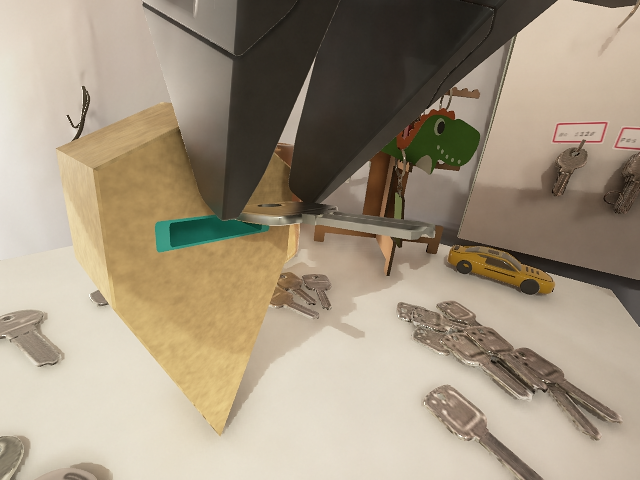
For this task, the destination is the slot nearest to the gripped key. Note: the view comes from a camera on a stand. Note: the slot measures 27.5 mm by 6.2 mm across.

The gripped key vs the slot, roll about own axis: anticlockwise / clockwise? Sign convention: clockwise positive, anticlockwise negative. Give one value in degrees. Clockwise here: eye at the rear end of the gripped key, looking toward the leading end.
-1
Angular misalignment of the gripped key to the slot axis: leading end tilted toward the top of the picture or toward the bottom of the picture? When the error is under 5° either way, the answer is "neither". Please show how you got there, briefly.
Leading end at (257, 207)
30 mm back along its center line: (348, 220)
If it were straight, that would be at (348, 241)
The difference has a component of 19.0 px toward the top of the picture
At about 4.91 px/mm, that's 19.0 / 4.91 = 3.9 mm
Its rear end leans asin(3.9 / 30) = 7° that way, so its leading end points toward the bottom of the picture
Answer: Down
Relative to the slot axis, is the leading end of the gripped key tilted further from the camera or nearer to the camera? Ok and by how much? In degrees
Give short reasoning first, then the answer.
Leading end at (257, 207)
30 mm back along its center line: (348, 220)
If it were straight, that would be at (348, 241)
The difference has a component of 6.4 px nearer to the camera
At about 2.58 px/mm, that's 6.4 / 2.58 = 2.5 mm
Its rear end leans asin(2.5 / 30) = 5° that way, so its leading end points further from the camera
Answer: Further, 5°
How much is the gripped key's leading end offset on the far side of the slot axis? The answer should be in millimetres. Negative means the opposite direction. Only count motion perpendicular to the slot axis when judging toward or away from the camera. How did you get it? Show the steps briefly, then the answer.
Leading end at (257, 207), slot at (222, 227)
Gap along the axis ≈ 7.0 mm
Pushed straight in, it lands at (241, 201)
Its miss has a component of 7.1 px further from the camera
Scale that way ≈ 3.03 px/mm
Offset = 7.1 / 3.03 = 2.3 mm
Answer: 2.3
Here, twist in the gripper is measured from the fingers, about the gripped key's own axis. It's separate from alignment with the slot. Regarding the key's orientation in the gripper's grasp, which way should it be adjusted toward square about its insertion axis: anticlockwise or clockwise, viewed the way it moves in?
Anticlockwise
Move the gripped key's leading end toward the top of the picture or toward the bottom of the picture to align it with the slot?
Down
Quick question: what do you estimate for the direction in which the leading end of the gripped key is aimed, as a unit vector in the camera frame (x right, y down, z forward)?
[-0.76, -0.16, 0.64]
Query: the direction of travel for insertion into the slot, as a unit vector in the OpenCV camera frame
[-0.75, -0.30, 0.58]
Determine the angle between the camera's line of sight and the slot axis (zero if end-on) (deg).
36°
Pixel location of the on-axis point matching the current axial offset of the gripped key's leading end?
(237, 234)
